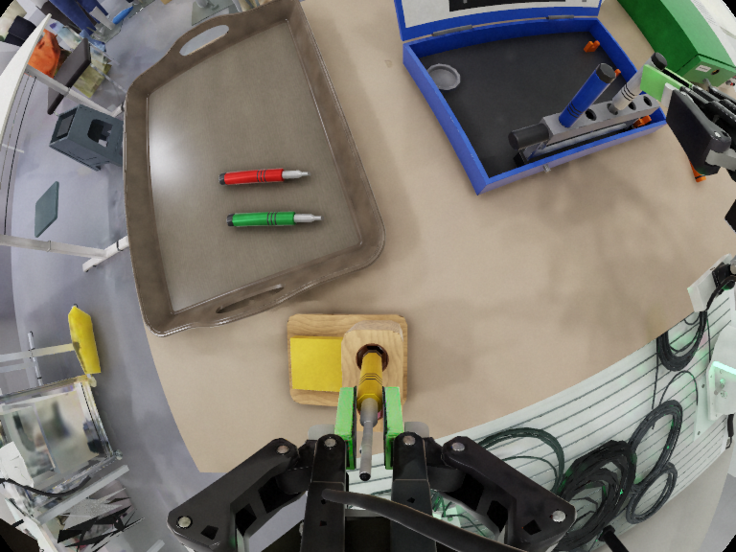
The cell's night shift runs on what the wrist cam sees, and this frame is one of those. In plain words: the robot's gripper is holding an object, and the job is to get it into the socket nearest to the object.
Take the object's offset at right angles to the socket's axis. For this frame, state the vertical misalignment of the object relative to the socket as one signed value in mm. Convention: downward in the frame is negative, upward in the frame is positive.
+1.9 mm
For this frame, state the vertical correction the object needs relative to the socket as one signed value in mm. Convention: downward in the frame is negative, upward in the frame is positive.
-1.9 mm
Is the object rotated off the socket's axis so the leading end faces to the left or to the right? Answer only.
Left
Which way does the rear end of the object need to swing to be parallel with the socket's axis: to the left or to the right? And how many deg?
3 degrees left
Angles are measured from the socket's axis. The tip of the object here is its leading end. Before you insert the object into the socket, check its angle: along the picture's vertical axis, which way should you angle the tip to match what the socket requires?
Down
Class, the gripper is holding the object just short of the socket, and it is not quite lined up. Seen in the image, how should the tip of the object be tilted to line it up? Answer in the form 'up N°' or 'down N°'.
down 5°
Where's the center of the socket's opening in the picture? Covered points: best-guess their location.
[372, 359]
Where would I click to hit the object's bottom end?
[372, 358]
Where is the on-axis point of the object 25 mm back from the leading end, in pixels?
[371, 370]
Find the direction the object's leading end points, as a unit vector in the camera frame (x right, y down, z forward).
[0.03, -0.06, 1.00]
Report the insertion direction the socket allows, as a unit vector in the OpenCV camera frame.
[0.09, 0.03, 1.00]
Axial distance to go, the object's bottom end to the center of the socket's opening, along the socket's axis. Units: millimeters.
Hard to tell when looking along the axis: roughly 0 to 11 mm. A side view would help.
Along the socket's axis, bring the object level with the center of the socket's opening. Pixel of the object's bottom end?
[372, 356]
